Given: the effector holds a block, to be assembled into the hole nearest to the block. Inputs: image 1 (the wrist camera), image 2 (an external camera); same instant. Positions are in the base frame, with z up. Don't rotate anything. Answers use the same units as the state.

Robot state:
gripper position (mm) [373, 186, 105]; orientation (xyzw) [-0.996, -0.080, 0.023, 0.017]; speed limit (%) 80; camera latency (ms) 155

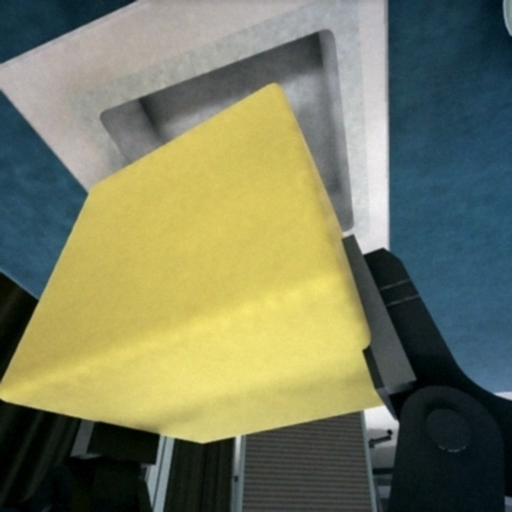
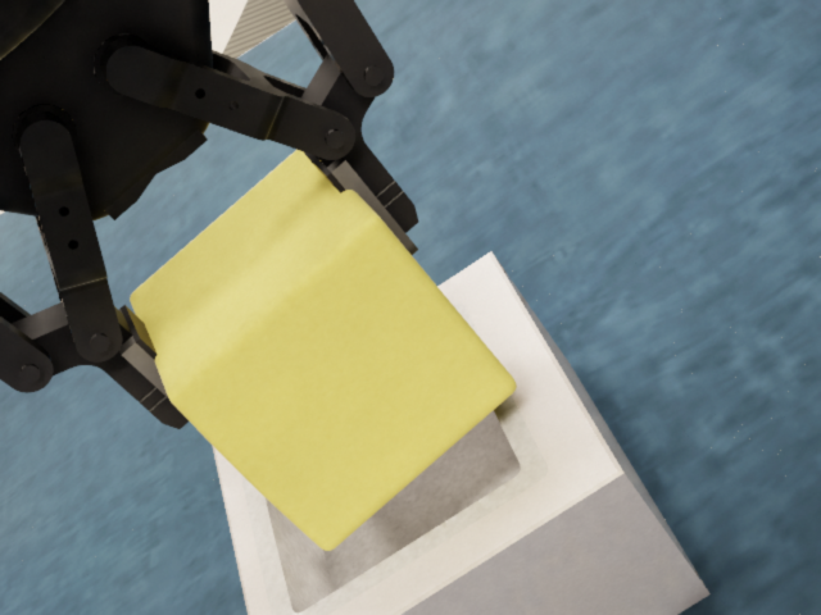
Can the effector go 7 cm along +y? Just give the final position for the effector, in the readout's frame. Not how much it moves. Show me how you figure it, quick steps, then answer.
Now at [373, 186, 105]
Move by [0, 70, 0]
x: 373 + 0 = 373
y: 186 + 70 = 256
z: 105 + 0 = 105
Answer: [373, 256, 105]
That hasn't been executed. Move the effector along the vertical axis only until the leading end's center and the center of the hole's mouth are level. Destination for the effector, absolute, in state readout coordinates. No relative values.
[373, 186, 100]
